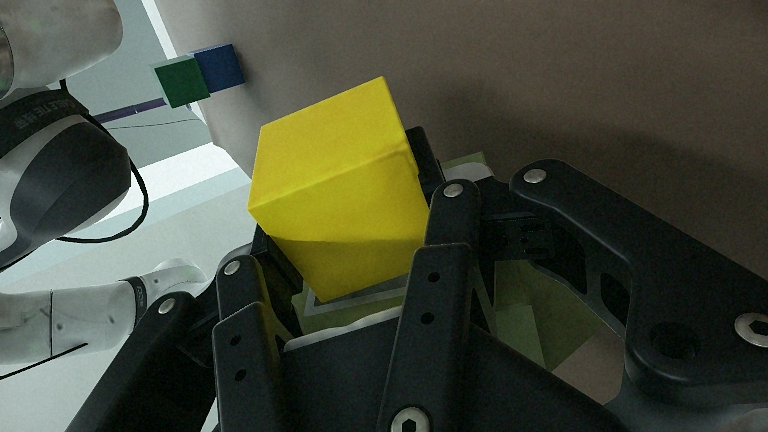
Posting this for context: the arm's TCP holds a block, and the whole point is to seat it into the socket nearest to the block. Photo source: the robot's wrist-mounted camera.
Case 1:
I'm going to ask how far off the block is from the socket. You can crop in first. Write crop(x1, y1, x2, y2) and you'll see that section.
crop(230, 60, 550, 380)
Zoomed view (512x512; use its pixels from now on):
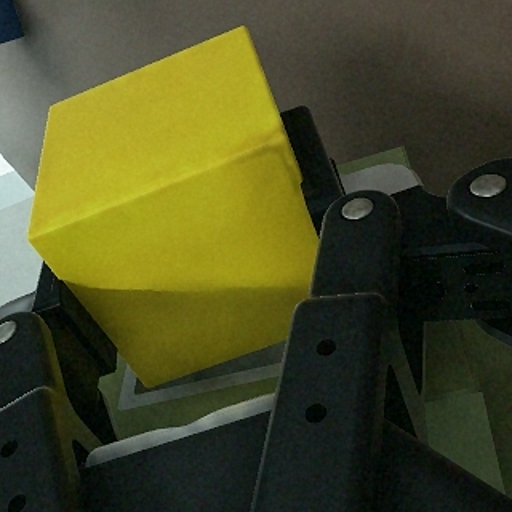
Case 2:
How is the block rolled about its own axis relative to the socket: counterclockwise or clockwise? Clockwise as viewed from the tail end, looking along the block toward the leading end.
Counterclockwise
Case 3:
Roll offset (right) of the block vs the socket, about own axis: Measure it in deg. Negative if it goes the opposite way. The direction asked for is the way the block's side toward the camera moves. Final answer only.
+9
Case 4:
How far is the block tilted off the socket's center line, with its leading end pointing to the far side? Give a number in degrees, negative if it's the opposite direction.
+5
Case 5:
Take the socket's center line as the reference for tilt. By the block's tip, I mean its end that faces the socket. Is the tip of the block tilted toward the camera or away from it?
away
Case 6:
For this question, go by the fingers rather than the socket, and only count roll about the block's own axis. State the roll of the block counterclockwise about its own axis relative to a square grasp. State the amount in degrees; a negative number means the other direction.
+2
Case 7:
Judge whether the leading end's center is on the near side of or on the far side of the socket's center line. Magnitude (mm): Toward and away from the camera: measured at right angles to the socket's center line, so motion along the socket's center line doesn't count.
Near side, 0.5 mm
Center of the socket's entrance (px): [240, 293]
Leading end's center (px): [234, 279]
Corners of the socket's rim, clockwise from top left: [161, 255], [330, 207], [348, 347], [133, 395]
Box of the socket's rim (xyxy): [133, 207, 348, 395]
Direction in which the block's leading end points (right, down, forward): [0.34, 0.68, 0.65]
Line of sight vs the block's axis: 48°
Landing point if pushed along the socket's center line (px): [242, 294]
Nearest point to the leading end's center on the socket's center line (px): [232, 278]
